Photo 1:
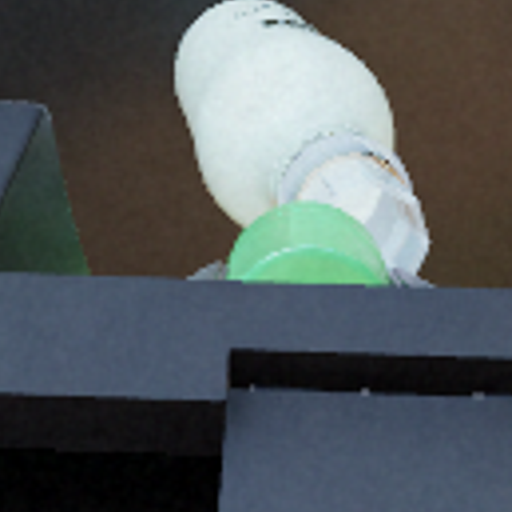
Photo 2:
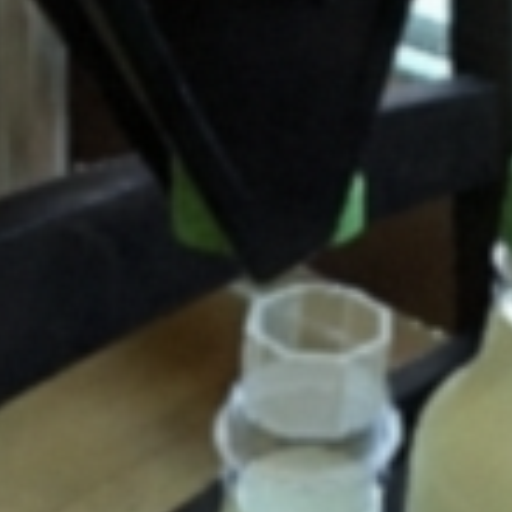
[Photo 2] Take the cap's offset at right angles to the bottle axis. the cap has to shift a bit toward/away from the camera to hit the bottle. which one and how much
toward, 10.9 mm

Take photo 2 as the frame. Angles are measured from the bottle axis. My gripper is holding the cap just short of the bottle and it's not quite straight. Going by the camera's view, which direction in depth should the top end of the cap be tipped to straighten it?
Toward the camera

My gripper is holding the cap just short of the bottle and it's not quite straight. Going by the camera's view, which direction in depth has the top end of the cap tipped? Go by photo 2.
Away from the camera

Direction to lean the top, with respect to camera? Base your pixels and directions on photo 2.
Toward the camera.

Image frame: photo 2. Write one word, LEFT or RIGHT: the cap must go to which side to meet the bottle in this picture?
RIGHT

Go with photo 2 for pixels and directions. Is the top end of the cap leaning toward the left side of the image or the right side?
Left side

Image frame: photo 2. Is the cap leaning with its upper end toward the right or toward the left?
Its upper end is leaning toward the left.

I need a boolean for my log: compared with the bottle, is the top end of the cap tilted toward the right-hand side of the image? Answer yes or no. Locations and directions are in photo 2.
no
